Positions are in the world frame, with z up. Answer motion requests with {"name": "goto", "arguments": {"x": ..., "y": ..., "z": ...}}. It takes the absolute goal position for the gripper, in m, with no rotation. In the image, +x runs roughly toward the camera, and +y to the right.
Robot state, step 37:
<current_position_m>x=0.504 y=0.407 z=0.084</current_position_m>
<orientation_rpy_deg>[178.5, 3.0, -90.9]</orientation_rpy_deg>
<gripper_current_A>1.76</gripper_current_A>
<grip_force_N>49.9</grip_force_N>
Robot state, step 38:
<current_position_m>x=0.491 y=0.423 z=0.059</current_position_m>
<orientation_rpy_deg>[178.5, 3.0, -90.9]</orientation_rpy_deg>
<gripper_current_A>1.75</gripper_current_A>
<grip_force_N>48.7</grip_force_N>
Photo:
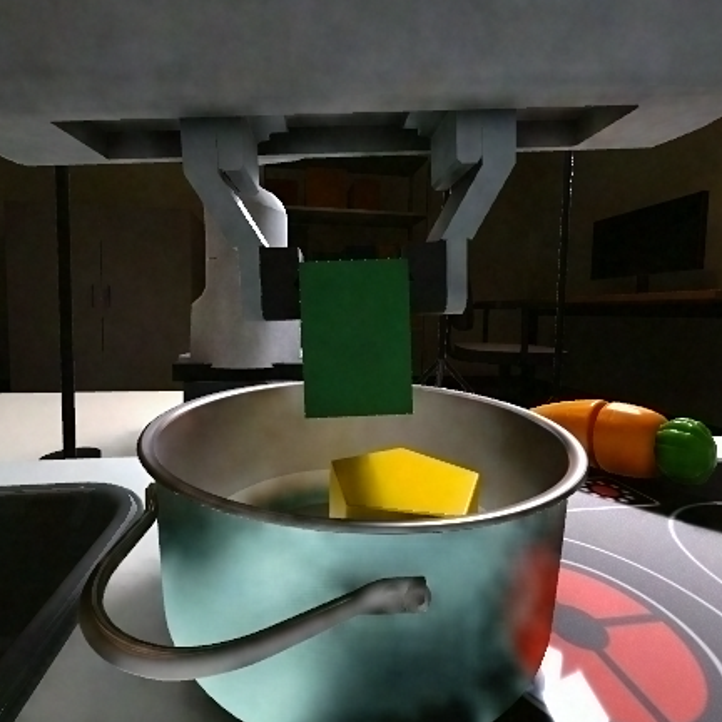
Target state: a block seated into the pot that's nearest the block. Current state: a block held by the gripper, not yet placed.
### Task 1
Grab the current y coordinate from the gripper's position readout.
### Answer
0.423 m
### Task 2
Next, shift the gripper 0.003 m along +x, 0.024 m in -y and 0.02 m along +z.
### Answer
{"name": "goto", "arguments": {"x": 0.494, "y": 0.399, "z": 0.079}}
